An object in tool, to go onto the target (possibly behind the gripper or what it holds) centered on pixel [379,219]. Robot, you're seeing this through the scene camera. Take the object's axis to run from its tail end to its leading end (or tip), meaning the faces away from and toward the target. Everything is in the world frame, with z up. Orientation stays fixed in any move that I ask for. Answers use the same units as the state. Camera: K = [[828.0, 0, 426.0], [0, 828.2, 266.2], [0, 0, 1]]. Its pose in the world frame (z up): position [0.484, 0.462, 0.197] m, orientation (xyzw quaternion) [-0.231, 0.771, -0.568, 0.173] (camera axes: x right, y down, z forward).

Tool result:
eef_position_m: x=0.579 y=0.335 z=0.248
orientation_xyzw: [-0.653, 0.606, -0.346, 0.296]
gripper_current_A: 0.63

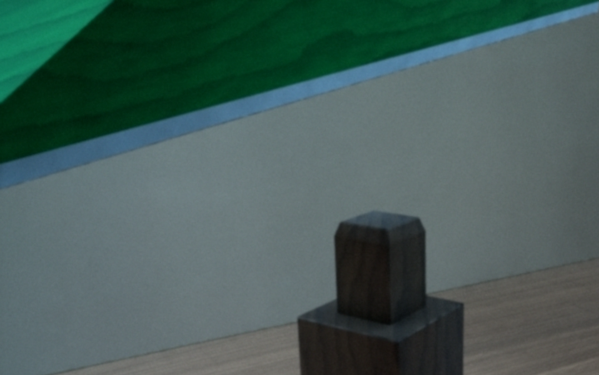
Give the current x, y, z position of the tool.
x=0.579 y=0.335 z=0.248

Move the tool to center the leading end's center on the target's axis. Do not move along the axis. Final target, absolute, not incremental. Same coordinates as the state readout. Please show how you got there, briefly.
Now at x=0.579 y=0.335 z=0.248
Move by x=-0.001 y=-0.002 z=0.000
x: 0.579 - 0.001 = 0.578
y: 0.335 - 0.002 = 0.333
z: 0.248 + 0.000 = 0.248
Answer: x=0.578 y=0.333 z=0.248

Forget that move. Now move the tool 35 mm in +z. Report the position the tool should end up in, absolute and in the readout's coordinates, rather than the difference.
x=0.579 y=0.335 z=0.283
